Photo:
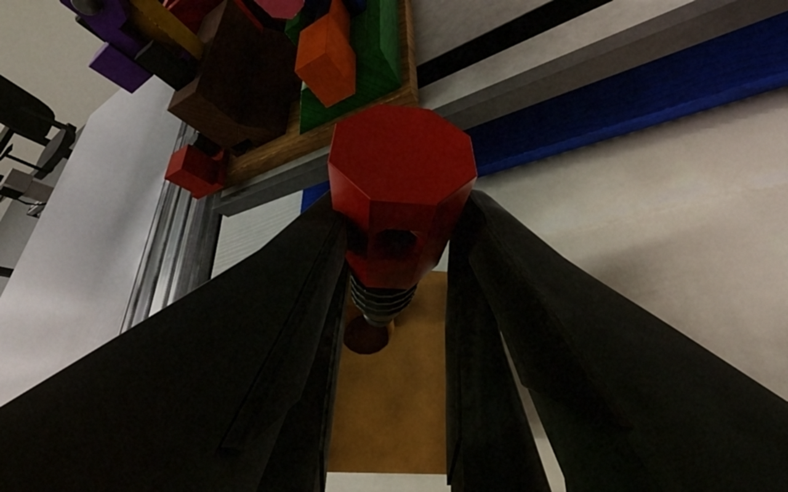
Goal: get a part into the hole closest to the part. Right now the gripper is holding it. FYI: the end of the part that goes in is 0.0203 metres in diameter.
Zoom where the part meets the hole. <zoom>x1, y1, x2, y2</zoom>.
<zoom>250, 210, 470, 430</zoom>
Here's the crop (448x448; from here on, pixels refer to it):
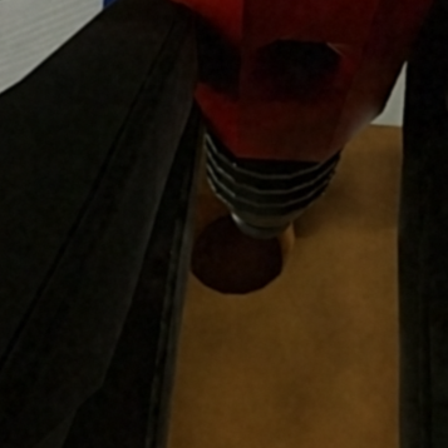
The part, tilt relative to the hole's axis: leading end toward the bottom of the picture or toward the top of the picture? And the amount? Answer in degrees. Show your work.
Leading end at (262, 208)
50 mm back along its center line: (285, 58)
If it were straight, that would be at (279, 113)
The difference has a component of 57.5 px toward the top of the picture
At about 7.89 px/mm, that's 57.5 / 7.89 = 7.3 mm
Its rear end leans asin(7.3 / 50) = 8° that way, so its leading end points toward the bottom of the picture
=> 8 degrees down
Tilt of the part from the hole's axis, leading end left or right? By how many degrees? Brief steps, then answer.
Leading end at (262, 208)
50 mm back along its center line: (285, 58)
If it were straight, that would be at (279, 113)
The difference has a component of 6.0 px right
At about 8.62 px/mm, that's 6.0 / 8.62 = 0.7 mm
Its rear end leans asin(0.7 / 50) = 1° that way, so its leading end points left
=> 1 degree left
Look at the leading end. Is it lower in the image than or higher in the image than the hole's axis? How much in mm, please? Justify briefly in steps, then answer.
Leading end at (262, 208), hole at (237, 234)
Gap along the axis ≈ 1.4 mm
Pushed straight in, it lands at (262, 210)
Its miss has a component of 24.5 px toward the top of the picture
Scale that way ≈ 5.39 px/mm
Offset = 24.5 / 5.39 = 4.5 mm
=> 4.5 mm higher
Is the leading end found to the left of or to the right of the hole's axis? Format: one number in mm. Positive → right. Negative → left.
4.6
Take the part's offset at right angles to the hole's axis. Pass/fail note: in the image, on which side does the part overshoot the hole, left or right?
Right
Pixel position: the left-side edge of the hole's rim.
(179, 233)
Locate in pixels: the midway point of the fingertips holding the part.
(291, 10)
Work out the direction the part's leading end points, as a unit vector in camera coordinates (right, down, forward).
[-0.10, 0.54, 0.83]
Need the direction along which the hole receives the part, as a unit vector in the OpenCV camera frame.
[-0.08, 0.42, 0.91]
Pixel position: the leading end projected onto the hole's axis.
(237, 233)
